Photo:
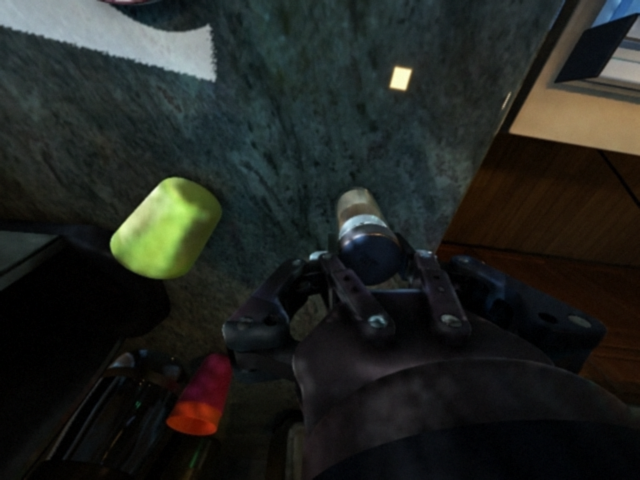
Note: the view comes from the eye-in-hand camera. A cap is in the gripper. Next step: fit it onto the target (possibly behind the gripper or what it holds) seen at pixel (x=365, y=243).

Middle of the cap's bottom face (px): (366, 250)
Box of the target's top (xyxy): [339, 221, 390, 263]
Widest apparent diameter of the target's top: 51 px
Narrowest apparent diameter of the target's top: 42 px
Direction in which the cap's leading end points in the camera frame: [0.03, -0.49, 0.87]
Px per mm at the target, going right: 1.3
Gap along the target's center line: 12.3 mm
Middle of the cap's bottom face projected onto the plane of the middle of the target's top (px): (363, 241)
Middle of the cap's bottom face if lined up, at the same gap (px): (367, 252)
